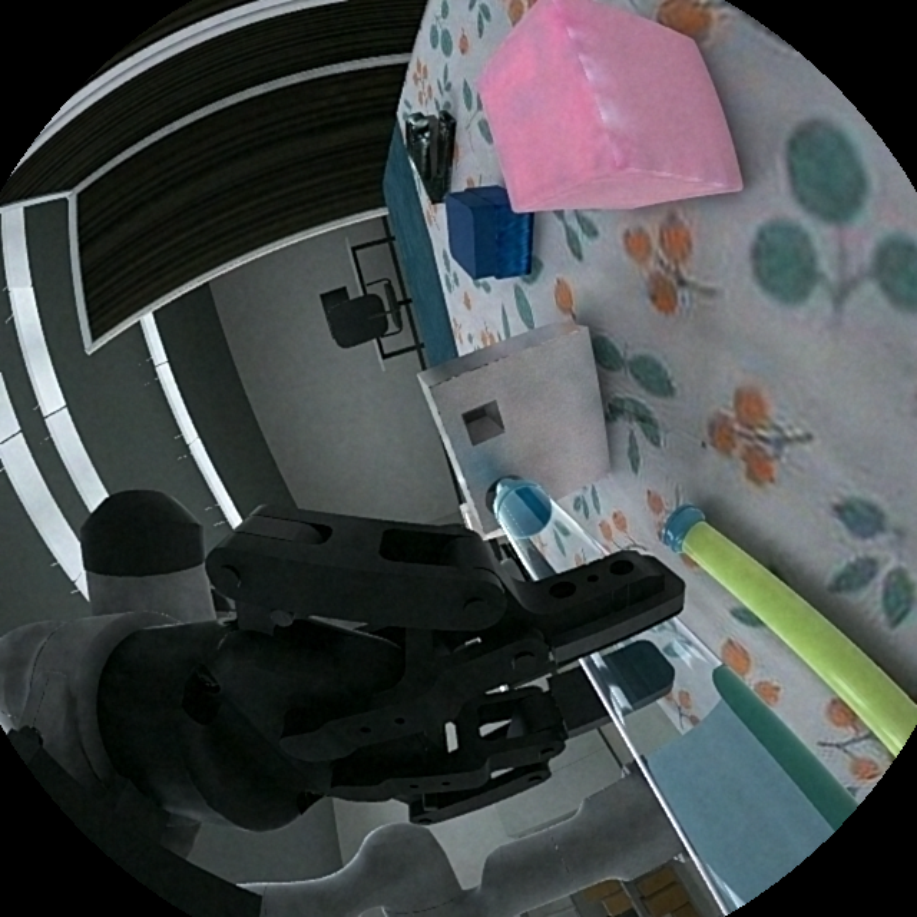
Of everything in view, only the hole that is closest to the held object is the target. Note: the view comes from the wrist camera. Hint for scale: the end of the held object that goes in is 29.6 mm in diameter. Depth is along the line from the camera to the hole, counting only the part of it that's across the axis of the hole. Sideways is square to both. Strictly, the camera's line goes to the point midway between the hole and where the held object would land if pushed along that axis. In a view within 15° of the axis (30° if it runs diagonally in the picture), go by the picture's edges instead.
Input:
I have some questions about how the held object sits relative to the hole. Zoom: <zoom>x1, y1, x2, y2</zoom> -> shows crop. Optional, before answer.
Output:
<zoom>450, 430, 620, 600</zoom>
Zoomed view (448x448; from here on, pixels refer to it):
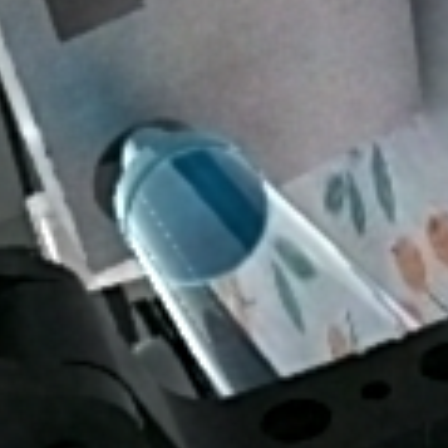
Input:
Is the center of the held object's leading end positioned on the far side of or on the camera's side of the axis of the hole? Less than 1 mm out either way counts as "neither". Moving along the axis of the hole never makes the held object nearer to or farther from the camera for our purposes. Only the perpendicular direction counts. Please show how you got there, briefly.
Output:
Leading end at [146, 151], hole at [151, 173]
Gap along the axis ≈ 1.8 mm
Pushed straight in, it lands at [143, 148]
Its miss has a component of 24.8 px towards the camera
Scale that way ≈ 3.14 px/mm
Offset = 24.8 / 3.14 = 7.9 mm
Answer: Camera's side
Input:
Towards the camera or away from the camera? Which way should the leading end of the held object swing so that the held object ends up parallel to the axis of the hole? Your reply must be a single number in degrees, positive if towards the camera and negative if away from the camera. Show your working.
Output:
If it were straight, the held object would be seen about 37° from end-on
It's seen about 22° from end-on
Its back end leans 37 - 22 = 15° towards the camera, so its leading end points away from the camera
Answer: 15
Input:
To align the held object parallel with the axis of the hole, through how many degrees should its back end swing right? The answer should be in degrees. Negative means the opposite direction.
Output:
0
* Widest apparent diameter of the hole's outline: 124 px
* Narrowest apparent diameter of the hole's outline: 96 px
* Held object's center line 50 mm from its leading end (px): [206, 225]
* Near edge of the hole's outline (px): [119, 134]
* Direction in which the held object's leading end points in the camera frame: [-0.12, -0.22, 0.97]
